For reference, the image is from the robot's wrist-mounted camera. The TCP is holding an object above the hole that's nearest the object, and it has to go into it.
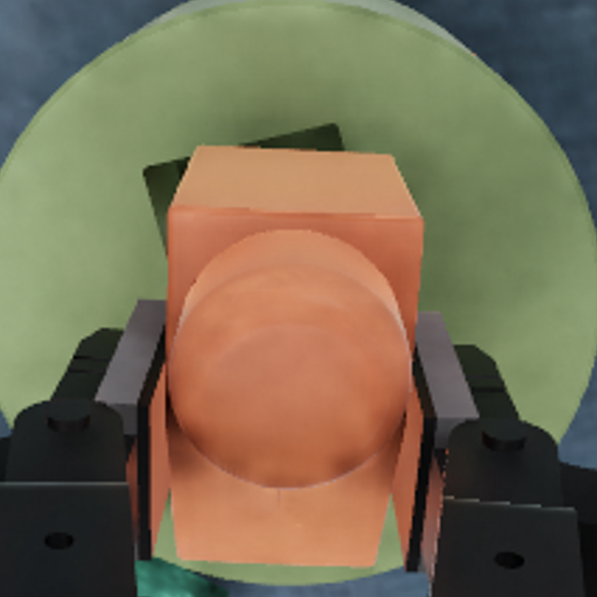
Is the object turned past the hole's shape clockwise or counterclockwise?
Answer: clockwise

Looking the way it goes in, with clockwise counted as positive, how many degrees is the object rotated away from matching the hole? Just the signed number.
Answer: +16.3

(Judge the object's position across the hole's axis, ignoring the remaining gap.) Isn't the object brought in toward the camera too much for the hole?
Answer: Yes

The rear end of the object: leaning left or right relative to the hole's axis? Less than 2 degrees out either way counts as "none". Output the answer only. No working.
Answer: none

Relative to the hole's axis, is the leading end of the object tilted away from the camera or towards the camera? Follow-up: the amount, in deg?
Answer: away, 1.0 degrees

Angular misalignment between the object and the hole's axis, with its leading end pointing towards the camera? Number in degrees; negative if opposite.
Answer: -1.0
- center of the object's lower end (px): (287, 340)
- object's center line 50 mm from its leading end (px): (279, 497)
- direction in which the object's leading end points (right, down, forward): [0.03, -0.19, 0.98]
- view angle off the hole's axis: 22.4 degrees
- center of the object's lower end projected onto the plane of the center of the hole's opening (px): (288, 315)
